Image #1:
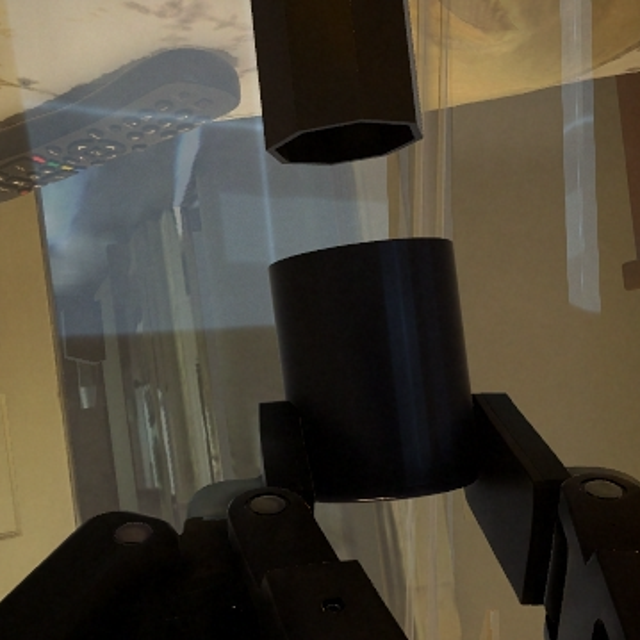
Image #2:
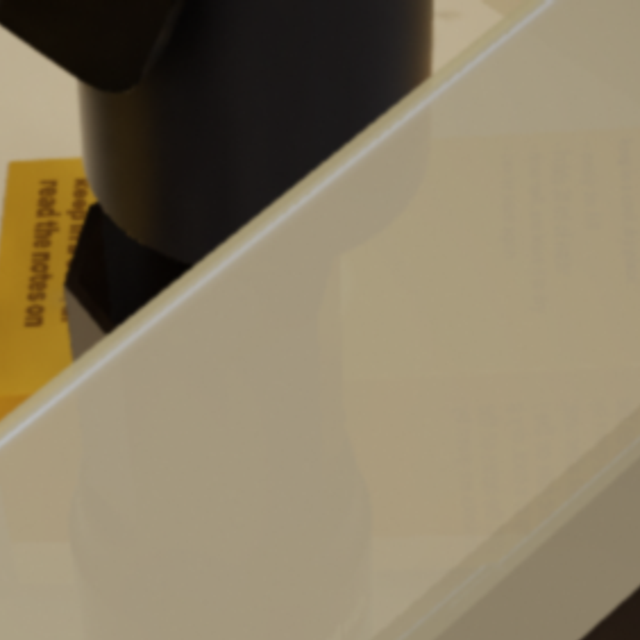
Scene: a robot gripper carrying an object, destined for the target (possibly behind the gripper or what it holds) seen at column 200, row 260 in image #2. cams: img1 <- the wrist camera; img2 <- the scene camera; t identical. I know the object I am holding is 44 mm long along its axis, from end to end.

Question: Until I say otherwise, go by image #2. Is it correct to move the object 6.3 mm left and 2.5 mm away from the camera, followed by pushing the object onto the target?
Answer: Yes. It's already straight, so go ahead.
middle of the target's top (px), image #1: (345, 144)
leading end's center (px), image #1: (359, 255)
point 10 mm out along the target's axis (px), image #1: (351, 199)
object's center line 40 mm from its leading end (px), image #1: (385, 468)
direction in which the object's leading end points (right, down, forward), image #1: [-0.12, -0.99, 0.03]
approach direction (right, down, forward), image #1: [-0.10, -0.99, 0.04]
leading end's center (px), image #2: (255, 144)
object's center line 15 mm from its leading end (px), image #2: (252, 34)
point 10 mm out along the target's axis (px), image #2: (195, 195)
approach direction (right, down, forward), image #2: [0.07, 0.61, 0.79]
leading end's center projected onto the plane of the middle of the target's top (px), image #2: (261, 275)
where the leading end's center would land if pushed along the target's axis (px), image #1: (347, 153)
